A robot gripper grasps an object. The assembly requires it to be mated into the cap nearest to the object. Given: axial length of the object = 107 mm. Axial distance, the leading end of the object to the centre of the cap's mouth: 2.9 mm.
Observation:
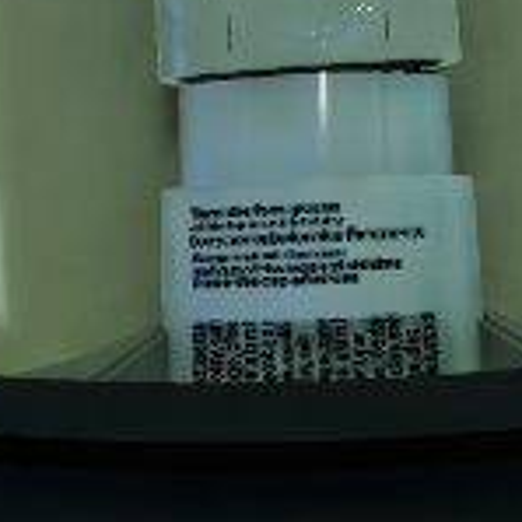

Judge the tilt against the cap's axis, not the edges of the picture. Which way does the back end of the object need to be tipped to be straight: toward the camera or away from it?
The back end needs to be tipped away from the camera.
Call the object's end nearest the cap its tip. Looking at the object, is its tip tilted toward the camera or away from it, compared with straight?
away
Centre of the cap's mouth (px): (310, 73)
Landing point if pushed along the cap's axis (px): (312, 72)
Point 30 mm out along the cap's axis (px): (324, 269)
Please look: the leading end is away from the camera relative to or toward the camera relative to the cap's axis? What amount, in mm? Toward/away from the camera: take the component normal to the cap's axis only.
Can't tell exactly from this view: probably between 5.0 mm toward and 24.0 mm away. A closer look or another angle would help.
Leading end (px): (313, 91)
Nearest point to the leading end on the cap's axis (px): (312, 91)
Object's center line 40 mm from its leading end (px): (325, 357)
